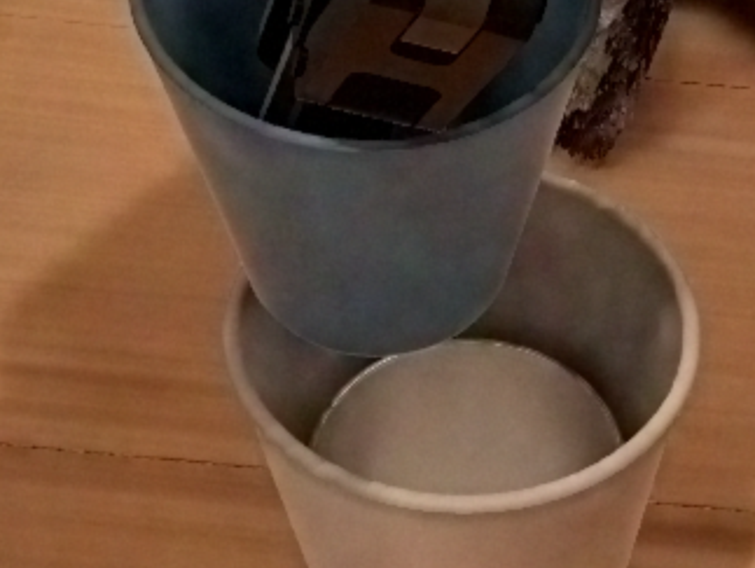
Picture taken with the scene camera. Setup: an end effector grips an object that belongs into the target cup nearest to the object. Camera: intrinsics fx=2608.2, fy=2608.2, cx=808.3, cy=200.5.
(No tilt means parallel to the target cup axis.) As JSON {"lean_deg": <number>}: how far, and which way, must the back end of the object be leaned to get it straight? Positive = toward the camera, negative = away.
{"lean_deg": -3}
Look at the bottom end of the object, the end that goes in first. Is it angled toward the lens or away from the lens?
away
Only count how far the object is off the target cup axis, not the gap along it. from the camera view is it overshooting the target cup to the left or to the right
to the left
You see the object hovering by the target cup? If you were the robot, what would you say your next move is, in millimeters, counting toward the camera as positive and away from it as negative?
+12.0 mm
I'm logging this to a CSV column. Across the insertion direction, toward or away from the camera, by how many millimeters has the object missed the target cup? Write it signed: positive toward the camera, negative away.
-12.0
